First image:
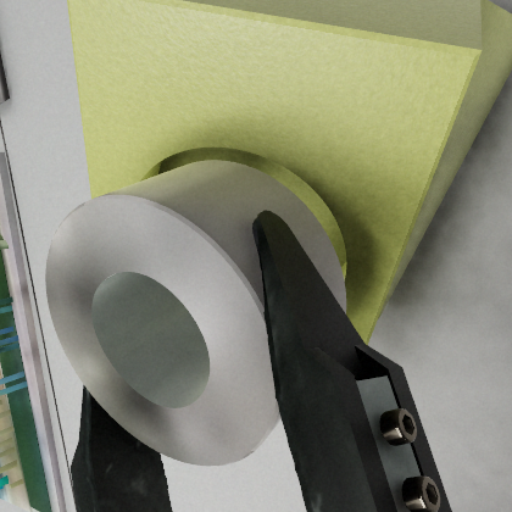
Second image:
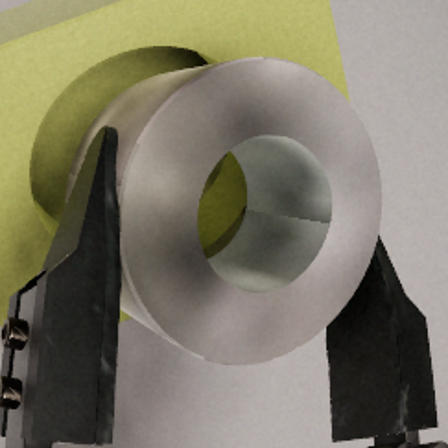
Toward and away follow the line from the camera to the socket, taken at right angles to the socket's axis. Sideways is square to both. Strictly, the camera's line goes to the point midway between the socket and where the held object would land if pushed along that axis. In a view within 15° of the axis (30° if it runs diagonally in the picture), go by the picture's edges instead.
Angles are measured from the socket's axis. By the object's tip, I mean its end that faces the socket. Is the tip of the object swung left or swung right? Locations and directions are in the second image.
It's swung left.

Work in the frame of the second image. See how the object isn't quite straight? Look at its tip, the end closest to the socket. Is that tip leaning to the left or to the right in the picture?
Left

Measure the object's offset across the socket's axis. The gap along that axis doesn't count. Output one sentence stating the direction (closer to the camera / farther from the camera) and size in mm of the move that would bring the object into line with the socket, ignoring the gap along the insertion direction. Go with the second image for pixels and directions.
Move it 5.2 mm closer to the camera.

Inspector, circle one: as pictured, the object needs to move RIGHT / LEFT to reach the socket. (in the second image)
Left

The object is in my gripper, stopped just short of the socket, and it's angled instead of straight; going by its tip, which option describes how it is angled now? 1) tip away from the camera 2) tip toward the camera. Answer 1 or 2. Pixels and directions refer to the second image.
1

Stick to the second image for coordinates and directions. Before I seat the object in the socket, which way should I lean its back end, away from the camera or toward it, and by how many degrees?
Away from the camera, by 10 degrees.
